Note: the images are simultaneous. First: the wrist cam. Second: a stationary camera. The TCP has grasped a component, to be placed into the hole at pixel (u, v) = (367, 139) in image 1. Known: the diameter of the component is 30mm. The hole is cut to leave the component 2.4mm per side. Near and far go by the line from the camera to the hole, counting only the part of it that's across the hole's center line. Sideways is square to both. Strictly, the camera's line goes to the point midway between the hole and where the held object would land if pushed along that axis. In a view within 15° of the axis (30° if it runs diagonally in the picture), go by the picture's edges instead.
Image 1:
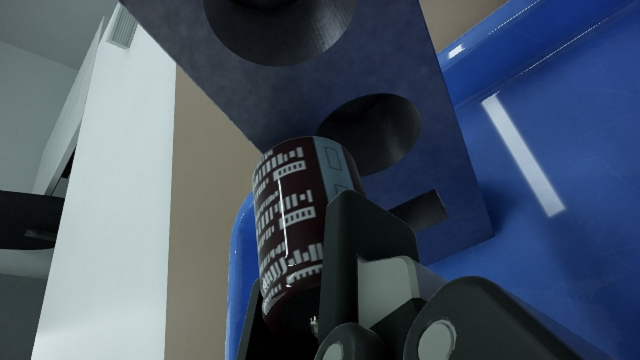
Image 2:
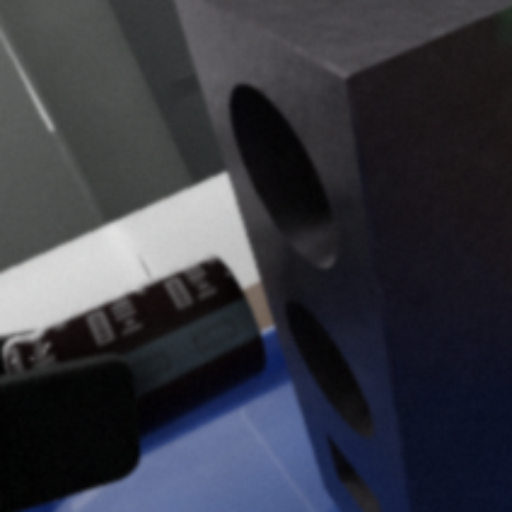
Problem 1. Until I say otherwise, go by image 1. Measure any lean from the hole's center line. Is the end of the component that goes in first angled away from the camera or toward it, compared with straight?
away
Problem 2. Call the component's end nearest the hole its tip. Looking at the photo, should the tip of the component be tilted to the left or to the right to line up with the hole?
To the left.
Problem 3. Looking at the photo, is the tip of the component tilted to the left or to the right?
To the right.
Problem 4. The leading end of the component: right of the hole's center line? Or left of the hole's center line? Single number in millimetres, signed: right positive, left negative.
-21.4
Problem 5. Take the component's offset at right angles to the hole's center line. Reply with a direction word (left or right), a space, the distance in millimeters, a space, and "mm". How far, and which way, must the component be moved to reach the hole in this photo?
right 21.4 mm
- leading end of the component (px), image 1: (304, 174)
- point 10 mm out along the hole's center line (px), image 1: (377, 161)
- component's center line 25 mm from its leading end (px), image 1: (317, 243)
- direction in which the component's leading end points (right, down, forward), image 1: [-0.16, -0.70, 0.70]
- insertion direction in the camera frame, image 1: [-0.22, -0.73, 0.64]
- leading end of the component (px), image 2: (238, 312)
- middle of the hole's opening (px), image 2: (326, 368)
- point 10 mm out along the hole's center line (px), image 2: (288, 394)
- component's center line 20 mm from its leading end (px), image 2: (152, 354)
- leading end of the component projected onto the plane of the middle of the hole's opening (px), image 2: (275, 290)
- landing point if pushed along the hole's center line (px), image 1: (297, 151)
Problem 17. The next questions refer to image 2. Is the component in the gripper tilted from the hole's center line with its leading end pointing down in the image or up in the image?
down
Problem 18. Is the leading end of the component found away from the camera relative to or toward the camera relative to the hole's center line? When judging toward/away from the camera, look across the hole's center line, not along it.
away
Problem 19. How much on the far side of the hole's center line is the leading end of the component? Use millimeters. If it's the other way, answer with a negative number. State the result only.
+5.8
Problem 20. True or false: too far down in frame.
False
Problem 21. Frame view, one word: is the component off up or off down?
up
